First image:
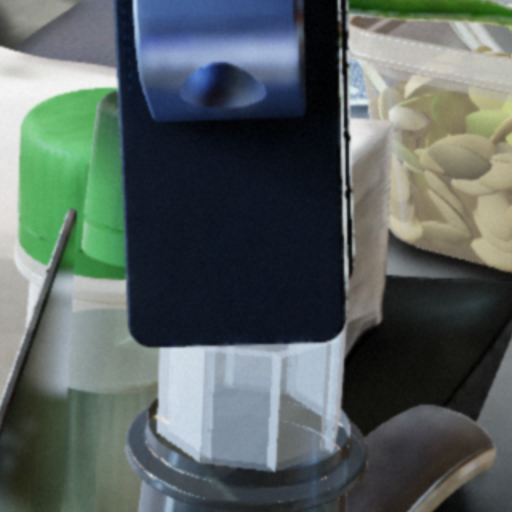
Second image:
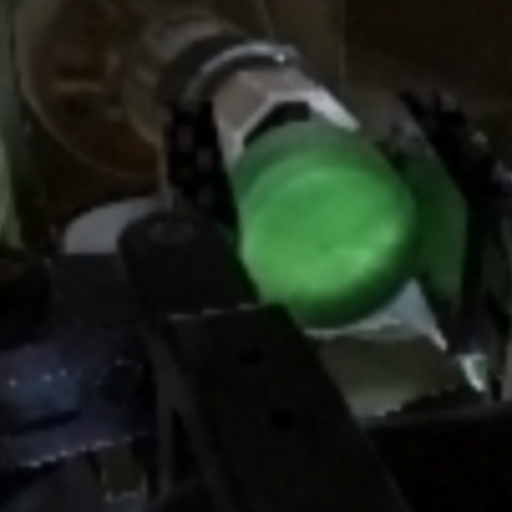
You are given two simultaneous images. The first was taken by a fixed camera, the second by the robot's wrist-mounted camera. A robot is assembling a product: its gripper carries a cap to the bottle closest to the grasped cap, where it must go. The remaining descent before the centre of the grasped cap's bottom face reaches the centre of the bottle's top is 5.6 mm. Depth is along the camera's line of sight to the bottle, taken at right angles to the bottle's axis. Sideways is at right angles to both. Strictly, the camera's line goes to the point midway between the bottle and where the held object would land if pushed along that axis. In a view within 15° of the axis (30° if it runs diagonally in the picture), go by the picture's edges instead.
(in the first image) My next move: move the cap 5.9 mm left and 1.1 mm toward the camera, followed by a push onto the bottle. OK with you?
Not yet. That move goes the wrong way. Swing the cap's back end 3° left and 15° toward the camera, pivoting on its leading end. Shift the cap 5.9 mm right and 1.1 mm toward the camera. Then guide it straight on.
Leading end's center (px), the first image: (201, 261)
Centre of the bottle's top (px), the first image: (254, 315)
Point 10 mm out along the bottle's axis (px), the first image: (258, 230)
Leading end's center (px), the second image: (307, 209)
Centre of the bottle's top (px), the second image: (295, 156)
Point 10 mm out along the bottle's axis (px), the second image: (325, 178)
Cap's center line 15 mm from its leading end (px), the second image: (326, 246)
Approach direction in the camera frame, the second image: [-0.25, -0.24, 0.94]
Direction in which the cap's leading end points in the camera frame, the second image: [0.01, -0.22, 0.97]
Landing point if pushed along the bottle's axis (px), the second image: (291, 196)
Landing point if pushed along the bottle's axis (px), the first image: (199, 308)
